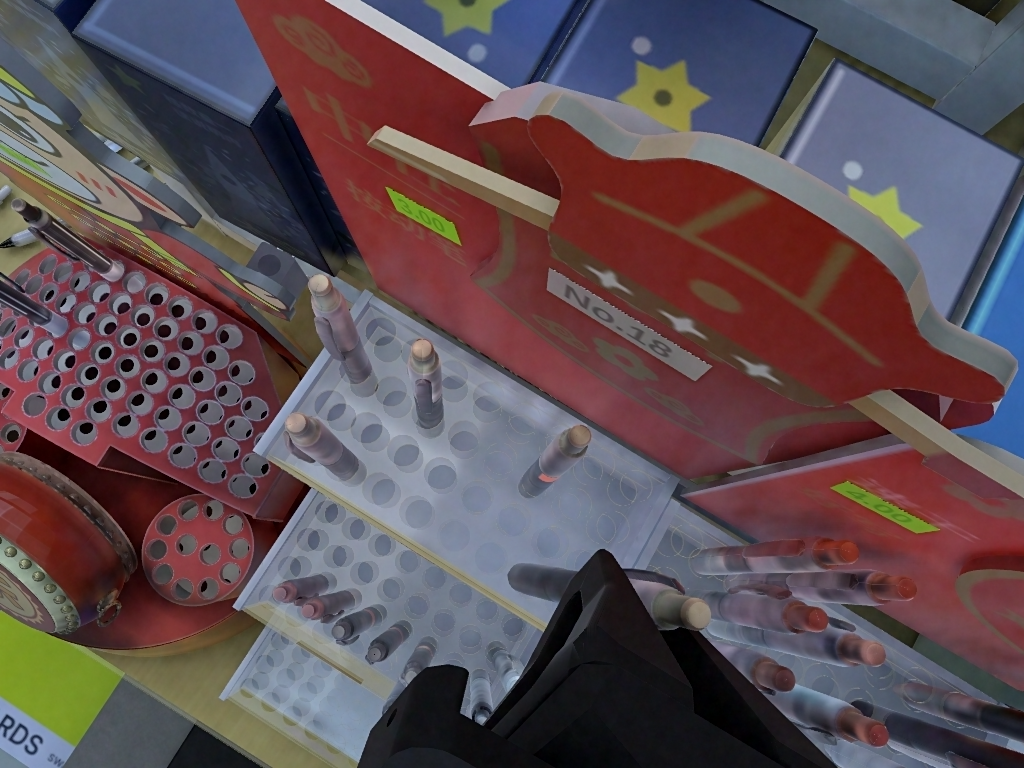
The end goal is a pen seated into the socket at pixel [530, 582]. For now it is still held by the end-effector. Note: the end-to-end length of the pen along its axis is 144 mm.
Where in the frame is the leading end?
(511, 575)
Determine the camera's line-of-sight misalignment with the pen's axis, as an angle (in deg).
15 degrees
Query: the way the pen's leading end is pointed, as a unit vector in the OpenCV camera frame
[-0.26, 0.19, 0.95]
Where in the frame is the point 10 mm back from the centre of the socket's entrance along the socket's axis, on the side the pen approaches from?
(531, 584)
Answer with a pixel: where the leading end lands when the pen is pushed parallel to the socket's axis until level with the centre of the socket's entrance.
(511, 574)
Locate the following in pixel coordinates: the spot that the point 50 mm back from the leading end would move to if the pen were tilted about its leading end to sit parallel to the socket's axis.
(518, 583)
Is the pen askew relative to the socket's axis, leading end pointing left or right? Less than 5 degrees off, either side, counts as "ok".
left
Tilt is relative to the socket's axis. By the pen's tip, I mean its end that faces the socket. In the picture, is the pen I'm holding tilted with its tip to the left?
Yes
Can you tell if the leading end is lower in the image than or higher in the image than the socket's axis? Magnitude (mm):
higher, 2.9 mm
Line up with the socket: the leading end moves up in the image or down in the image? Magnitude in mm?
down, 2.9 mm
